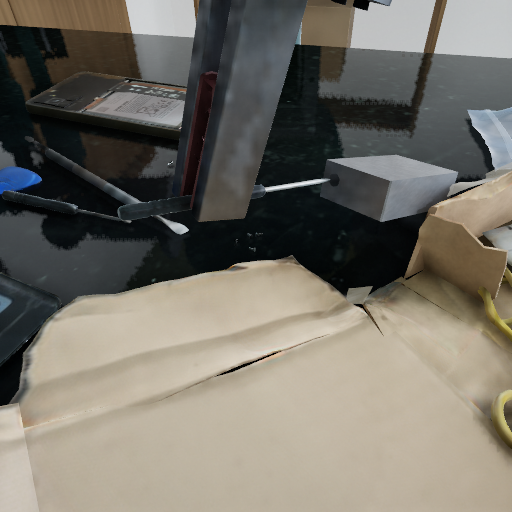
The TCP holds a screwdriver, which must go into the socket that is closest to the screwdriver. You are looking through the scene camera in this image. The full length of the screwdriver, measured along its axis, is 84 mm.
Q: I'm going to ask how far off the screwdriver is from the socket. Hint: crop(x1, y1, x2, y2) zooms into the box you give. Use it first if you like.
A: crop(250, 140, 350, 240)
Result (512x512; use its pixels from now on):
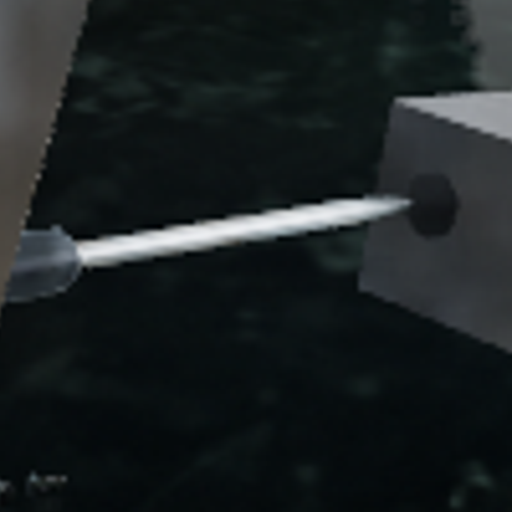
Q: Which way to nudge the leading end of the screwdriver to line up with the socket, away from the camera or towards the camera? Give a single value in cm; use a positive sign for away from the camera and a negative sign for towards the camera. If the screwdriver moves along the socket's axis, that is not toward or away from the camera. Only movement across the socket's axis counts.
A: 0.0
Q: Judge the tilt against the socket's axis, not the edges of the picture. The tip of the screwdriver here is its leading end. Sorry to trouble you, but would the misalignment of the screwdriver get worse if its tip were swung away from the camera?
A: No
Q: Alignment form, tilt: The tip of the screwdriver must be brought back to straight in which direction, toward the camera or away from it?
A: The tip must be brought back 7° away from the camera.
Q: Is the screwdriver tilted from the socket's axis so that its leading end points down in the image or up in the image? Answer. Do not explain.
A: Up
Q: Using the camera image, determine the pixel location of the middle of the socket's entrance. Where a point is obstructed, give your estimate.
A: (431, 204)
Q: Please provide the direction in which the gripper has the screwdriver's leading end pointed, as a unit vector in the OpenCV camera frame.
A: [0.84, -0.22, 0.50]
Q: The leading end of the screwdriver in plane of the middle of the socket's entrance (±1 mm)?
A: No
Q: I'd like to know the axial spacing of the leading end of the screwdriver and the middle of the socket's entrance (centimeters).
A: 0.3 cm
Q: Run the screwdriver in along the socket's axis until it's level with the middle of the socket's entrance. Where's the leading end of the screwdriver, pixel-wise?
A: (433, 199)
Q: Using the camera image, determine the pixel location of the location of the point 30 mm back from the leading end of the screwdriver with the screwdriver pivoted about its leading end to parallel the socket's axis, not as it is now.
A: (118, 234)
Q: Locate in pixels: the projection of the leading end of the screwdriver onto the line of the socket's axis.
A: (405, 207)
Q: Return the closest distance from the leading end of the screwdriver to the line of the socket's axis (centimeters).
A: 0.0 cm
